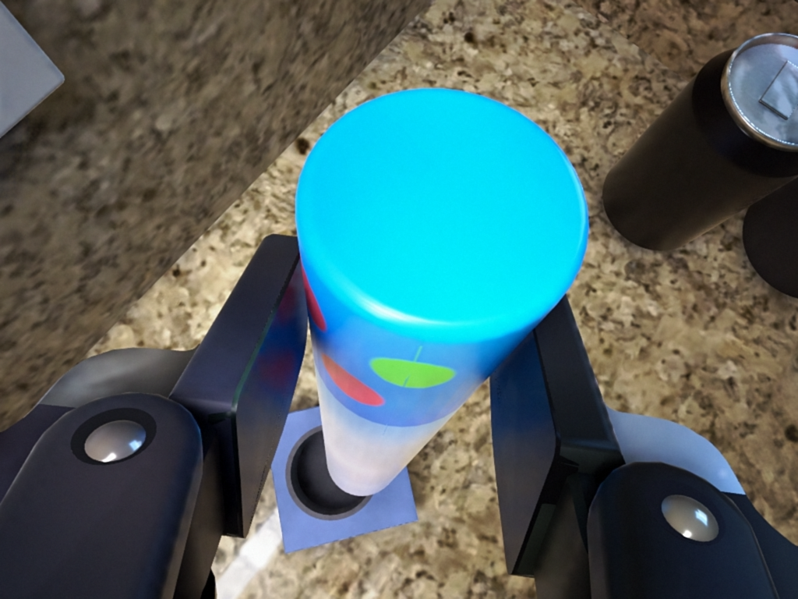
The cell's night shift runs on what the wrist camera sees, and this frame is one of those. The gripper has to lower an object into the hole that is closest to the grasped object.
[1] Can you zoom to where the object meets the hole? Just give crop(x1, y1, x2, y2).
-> crop(190, 280, 470, 560)
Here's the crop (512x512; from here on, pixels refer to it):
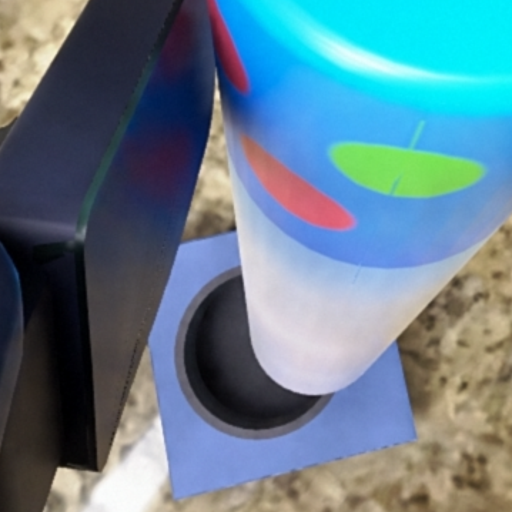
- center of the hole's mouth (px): x=260, y=348
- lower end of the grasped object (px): x=316, y=325
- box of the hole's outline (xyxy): [183, 271, 337, 429]
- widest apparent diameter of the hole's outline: 161 px
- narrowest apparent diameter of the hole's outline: 152 px
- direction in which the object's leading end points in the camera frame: [-0.09, 0.40, 0.91]
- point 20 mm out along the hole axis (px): x=255, y=353
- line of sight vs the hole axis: 5°

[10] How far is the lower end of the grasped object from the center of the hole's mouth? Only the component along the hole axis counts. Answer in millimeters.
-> Unclear when looking along the axis: probably 0 to 10 mm. A look from the side would settle it.
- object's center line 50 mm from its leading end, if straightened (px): x=313, y=334
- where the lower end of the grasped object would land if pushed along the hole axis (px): x=316, y=325

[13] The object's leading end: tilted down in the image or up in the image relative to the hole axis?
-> down

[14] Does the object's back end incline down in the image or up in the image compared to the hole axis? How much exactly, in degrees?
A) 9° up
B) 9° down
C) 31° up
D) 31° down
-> A

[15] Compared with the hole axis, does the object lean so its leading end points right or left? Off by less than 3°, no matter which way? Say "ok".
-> ok

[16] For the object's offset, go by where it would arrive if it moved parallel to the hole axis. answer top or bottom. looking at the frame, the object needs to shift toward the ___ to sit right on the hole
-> bottom

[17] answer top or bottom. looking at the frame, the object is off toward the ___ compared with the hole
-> top
